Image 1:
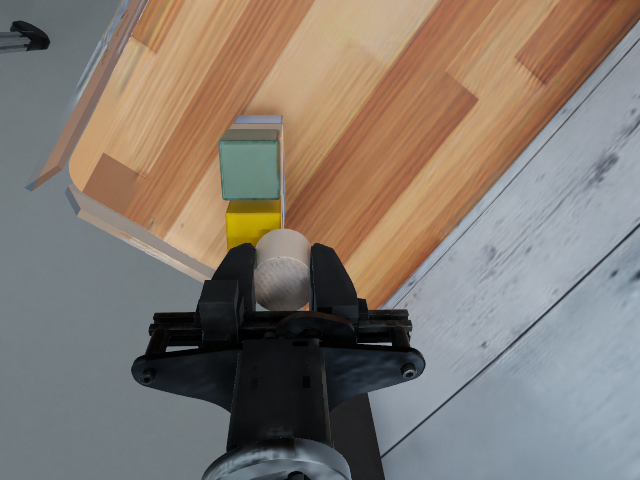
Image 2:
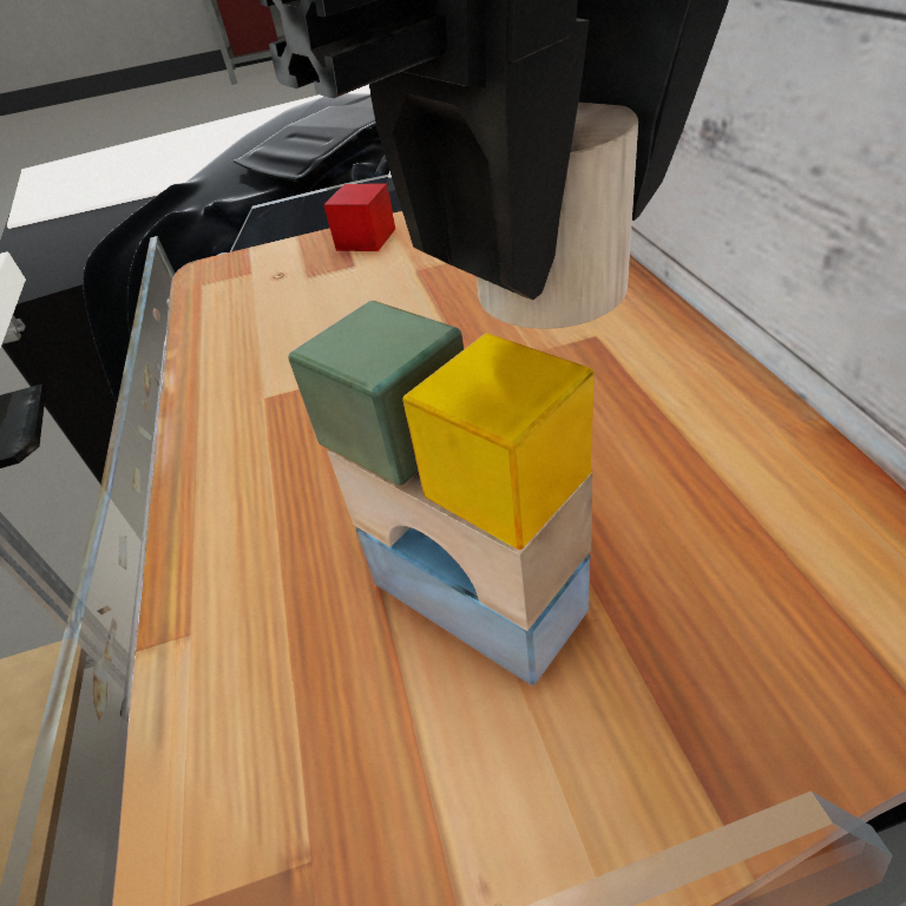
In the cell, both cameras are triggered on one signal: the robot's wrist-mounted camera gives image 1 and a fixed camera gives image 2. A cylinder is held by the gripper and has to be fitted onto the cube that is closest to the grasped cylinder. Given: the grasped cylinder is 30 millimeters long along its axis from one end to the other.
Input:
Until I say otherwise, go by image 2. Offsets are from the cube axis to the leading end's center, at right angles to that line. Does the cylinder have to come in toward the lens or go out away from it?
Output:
in
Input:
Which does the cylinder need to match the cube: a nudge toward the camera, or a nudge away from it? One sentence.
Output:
It needs a nudge toward the camera.
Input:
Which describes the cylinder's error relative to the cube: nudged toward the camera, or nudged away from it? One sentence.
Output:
It's nudged away from the camera.
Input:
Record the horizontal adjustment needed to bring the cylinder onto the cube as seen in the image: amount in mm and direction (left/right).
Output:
11.6 mm left
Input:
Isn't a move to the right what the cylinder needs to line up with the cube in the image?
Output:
No
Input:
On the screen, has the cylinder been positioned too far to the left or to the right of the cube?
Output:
It has been positioned too far to the right.
